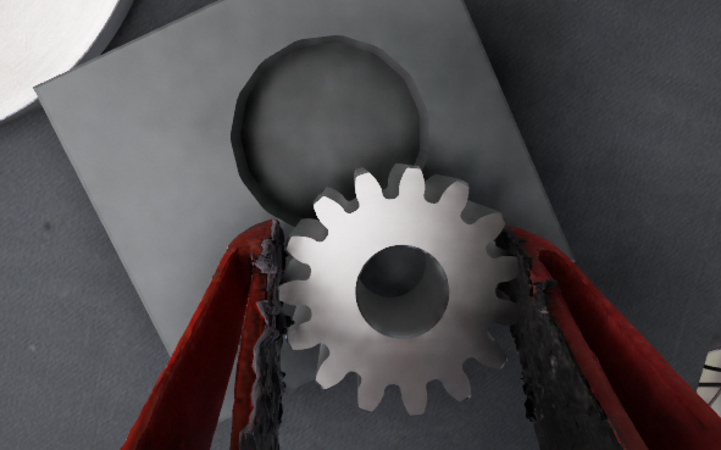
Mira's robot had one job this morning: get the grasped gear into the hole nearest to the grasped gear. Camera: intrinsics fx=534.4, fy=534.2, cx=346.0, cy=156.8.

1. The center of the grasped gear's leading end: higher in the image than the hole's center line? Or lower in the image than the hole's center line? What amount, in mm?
Lower, 27 mm
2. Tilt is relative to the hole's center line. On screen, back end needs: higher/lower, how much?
Lower, 5°
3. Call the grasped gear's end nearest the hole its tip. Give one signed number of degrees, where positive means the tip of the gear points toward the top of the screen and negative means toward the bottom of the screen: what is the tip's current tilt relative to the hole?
-5
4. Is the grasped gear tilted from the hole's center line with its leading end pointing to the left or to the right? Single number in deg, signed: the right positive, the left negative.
1
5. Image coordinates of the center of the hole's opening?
(330,136)
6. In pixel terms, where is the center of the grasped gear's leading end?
(390,261)
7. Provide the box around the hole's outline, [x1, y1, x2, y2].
[232, 36, 428, 233]
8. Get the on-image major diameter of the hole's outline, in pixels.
198 px
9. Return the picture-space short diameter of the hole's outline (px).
197 px
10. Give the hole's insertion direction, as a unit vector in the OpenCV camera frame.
[-0.02, -0.09, 1.00]
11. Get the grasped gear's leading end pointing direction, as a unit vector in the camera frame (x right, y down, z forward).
[0.00, 0.00, 1.00]
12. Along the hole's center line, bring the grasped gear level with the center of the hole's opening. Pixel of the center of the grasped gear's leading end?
(387,255)
